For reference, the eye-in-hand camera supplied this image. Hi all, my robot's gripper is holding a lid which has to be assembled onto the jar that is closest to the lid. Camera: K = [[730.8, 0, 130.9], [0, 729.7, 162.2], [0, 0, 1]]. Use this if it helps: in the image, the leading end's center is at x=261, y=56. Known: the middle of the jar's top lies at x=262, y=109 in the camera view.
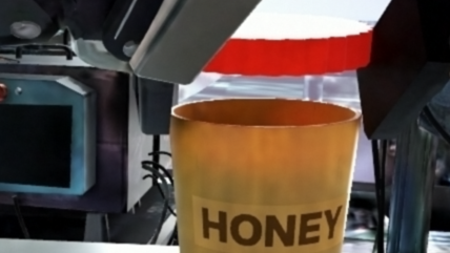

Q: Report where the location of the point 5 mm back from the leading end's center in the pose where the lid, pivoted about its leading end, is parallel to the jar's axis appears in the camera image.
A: x=262, y=35

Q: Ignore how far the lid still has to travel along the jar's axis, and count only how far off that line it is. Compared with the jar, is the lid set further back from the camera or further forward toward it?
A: Further back

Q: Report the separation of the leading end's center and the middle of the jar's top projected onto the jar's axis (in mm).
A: 12.2 mm

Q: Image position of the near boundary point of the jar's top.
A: x=262, y=126

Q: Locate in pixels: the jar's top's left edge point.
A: x=167, y=107

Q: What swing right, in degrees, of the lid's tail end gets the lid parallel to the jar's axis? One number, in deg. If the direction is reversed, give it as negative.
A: -1

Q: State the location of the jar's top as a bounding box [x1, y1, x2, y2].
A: [167, 96, 362, 126]

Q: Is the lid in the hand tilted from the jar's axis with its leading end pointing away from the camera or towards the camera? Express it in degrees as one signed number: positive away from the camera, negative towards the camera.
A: 5

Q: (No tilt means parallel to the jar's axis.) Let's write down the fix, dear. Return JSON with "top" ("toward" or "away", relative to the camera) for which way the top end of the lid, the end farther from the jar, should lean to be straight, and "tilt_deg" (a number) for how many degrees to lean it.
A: {"top": "away", "tilt_deg": 5}
